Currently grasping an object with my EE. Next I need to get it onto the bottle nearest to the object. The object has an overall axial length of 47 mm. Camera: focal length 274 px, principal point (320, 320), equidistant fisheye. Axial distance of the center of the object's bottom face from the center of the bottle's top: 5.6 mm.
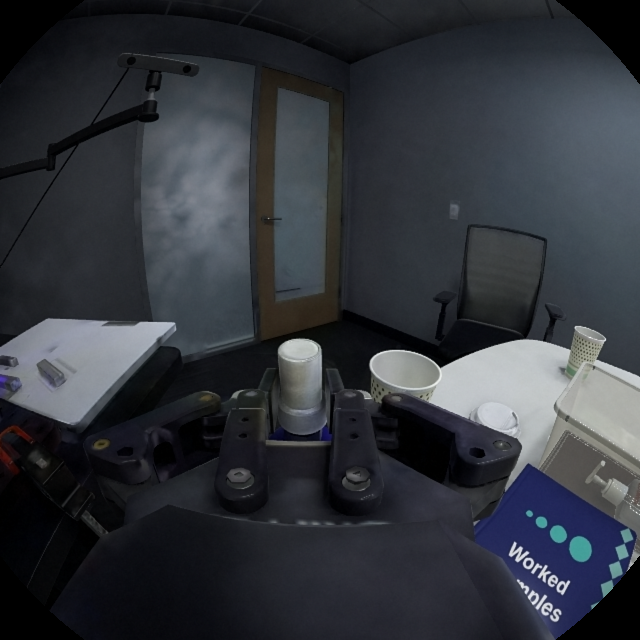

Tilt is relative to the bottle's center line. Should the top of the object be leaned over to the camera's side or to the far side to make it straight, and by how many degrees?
To the far side, 5.1 degrees.
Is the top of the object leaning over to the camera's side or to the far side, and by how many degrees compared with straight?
To the camera's side, 5.1 degrees.
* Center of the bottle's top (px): (303, 424)
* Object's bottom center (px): (302, 416)
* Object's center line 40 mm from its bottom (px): (300, 360)
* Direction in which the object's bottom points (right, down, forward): [0.00, 0.90, 0.43]
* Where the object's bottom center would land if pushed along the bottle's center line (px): (303, 423)
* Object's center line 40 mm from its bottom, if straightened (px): (302, 356)
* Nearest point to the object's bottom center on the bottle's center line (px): (302, 417)
